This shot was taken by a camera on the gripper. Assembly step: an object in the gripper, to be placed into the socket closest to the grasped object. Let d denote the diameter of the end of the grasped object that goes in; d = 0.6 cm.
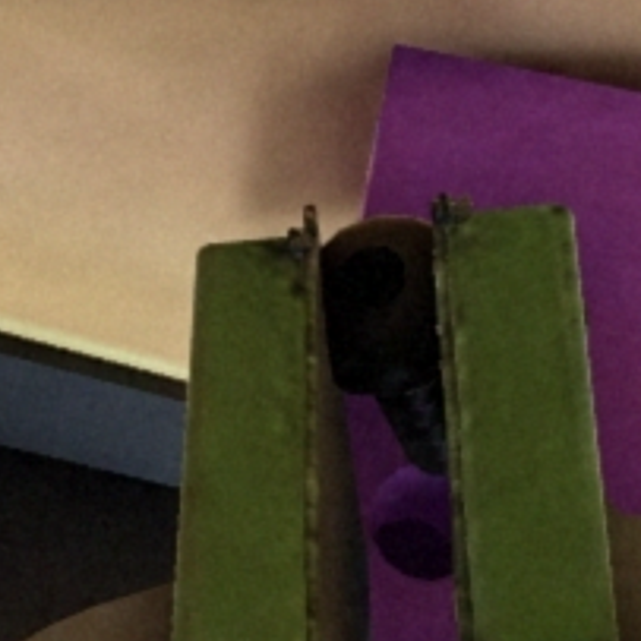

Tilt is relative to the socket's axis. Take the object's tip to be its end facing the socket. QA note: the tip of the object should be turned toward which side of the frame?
Left

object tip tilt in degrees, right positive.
21

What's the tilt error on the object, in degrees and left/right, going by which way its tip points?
21° right

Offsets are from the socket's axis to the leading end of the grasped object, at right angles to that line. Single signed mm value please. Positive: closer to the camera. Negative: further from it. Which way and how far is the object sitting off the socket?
-2.5

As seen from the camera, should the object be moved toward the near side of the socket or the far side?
near

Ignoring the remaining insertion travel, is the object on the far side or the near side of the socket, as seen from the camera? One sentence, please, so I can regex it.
It is on the far side.
